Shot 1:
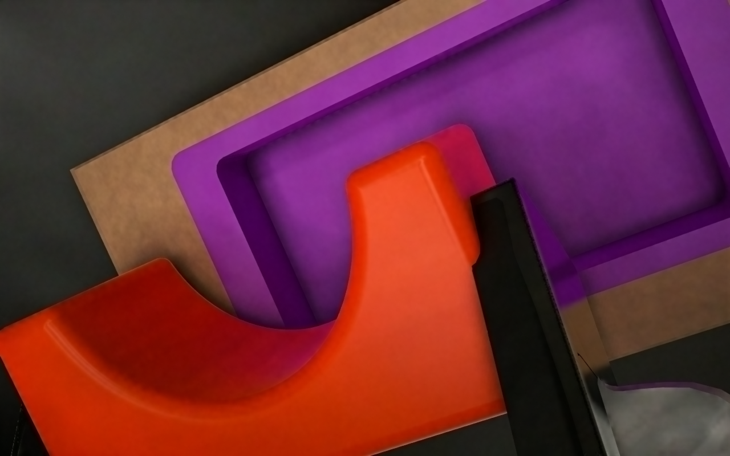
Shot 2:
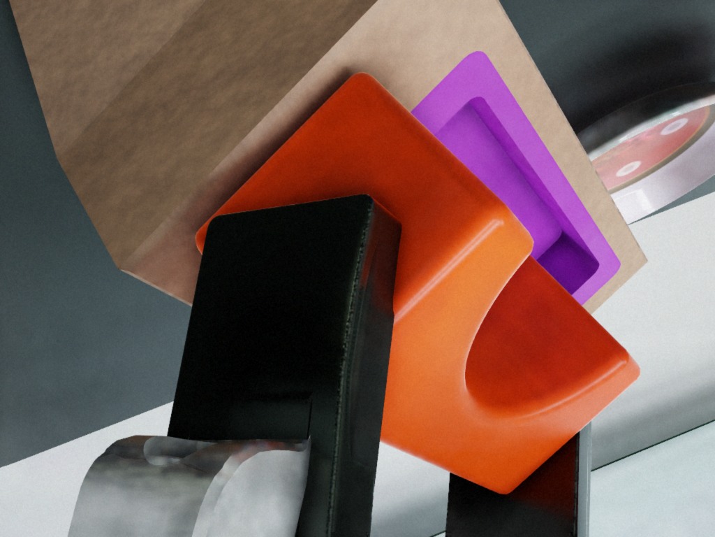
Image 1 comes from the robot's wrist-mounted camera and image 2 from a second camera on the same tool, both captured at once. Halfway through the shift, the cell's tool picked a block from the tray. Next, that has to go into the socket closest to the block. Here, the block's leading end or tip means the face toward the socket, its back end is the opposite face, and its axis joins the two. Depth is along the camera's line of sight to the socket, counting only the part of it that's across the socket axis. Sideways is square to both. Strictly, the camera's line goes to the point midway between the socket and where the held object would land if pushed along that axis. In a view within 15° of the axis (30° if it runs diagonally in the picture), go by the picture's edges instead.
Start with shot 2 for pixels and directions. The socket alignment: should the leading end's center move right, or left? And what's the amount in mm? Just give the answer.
8 mm right
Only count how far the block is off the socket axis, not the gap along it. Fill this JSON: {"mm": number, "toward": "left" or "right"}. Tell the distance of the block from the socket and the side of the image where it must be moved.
{"mm": 8, "toward": "right"}
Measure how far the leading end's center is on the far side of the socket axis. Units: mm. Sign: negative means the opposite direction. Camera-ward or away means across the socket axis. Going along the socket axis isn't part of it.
-24
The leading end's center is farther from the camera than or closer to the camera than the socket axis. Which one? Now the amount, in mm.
24 mm closer
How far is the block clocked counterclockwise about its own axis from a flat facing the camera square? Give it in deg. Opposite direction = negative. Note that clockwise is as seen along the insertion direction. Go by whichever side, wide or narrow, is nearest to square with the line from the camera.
6
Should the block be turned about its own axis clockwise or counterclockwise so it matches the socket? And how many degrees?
0°
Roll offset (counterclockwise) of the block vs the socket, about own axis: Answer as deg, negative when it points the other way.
0
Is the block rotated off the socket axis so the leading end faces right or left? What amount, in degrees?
1° right
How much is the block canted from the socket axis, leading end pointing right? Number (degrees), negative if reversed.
1
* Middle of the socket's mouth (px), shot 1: [456, 185]
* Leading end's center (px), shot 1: [320, 295]
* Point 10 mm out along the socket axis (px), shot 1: [444, 195]
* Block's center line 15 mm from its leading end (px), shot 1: [283, 327]
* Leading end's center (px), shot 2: [387, 247]
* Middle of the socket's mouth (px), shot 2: [476, 266]
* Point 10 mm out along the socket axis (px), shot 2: [513, 304]
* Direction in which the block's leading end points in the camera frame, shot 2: [-0.50, -0.63, 0.60]
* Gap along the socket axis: 2 mm
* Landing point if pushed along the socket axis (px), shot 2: [380, 239]
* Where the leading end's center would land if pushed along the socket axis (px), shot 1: [324, 291]
